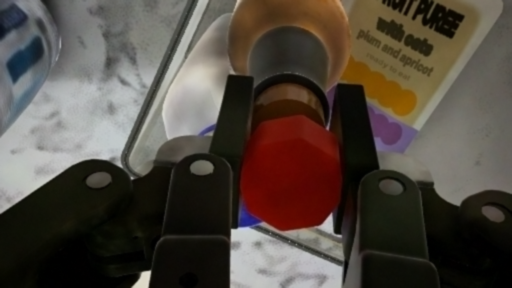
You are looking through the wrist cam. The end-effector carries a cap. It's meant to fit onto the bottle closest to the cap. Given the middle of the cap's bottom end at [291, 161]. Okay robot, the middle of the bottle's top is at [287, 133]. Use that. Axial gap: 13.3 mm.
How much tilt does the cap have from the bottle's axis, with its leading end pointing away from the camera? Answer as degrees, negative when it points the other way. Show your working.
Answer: Leading end at [291, 161]
10 mm back along its center line: [291, 180]
If it were straight, that would be at [292, 183]
The difference has a component of 2.9 px nearer to the camera
At about 3.74 px/mm, that's 2.9 / 3.74 = 0.8 mm
Its back end leans asin(0.8 / 10) = 5° that way, so its leading end points further from the camera
So: 5
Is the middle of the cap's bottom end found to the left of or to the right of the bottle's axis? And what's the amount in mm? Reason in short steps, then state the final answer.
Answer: Leading end at [291, 161], bottle at [287, 133]
Gap along the axis ≈ 13.3 mm
Pushed straight on, it lands at [290, 135]
Its miss has a component of 3.2 px to the right
Scale that way ≈ 3.78 px/mm
Offset = 3.2 / 3.78 = 0.8 mm
So: Right, 0.8 mm
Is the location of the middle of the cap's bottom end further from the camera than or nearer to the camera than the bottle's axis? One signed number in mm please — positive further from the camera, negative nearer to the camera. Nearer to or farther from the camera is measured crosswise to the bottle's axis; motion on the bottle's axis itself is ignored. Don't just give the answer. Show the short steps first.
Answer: Leading end at [291, 161], bottle at [287, 133]
Gap along the axis ≈ 13.3 mm
Pushed straight on, it lands at [290, 135]
Its miss has a component of 2.1 px further from the camera
Scale that way ≈ 3.35 px/mm
Offset = 2.1 / 3.35 = 0.6 mm
So: 0.6
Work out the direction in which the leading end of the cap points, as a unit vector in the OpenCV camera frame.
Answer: [0.07, -0.41, 0.91]
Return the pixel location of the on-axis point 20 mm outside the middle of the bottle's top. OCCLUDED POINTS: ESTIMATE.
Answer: [288, 173]
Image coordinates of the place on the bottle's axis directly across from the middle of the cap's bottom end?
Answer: [288, 159]
